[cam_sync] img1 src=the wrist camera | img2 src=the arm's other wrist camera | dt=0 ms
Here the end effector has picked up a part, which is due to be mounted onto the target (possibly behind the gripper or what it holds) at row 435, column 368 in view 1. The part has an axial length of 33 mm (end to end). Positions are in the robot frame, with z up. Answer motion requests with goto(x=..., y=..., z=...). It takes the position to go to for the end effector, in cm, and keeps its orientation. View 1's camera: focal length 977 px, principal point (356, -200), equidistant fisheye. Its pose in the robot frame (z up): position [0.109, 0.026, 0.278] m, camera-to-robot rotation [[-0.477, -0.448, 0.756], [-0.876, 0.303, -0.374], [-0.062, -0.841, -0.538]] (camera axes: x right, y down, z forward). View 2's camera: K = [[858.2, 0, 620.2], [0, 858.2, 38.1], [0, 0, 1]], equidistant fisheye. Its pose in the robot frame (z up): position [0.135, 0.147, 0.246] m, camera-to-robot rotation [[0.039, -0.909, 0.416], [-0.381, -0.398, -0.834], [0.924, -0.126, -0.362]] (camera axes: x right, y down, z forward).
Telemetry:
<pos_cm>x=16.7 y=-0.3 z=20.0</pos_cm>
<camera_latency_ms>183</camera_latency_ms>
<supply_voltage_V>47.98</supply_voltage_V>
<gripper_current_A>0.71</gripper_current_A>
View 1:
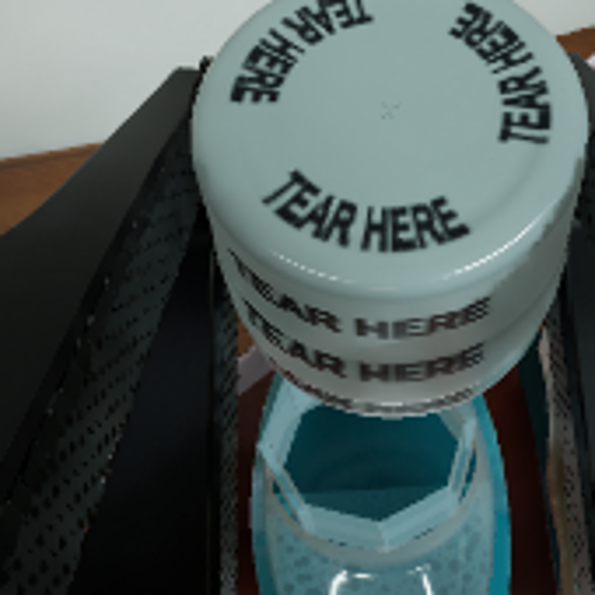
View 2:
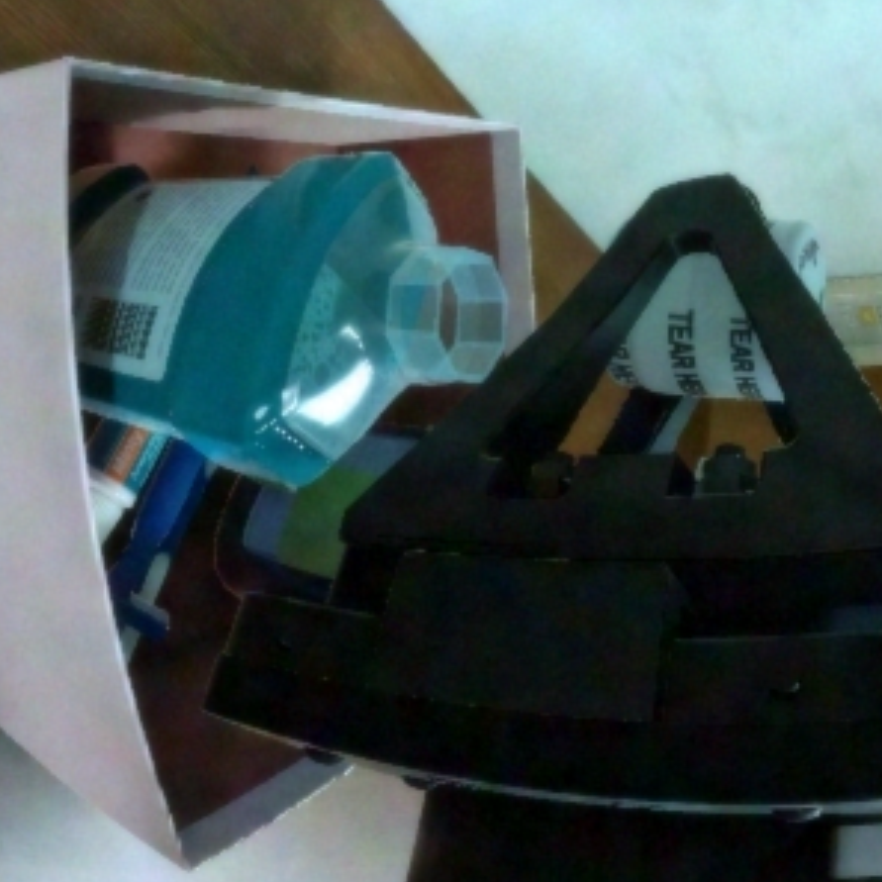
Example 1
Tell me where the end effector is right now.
x=16.7 y=-0.3 z=20.0
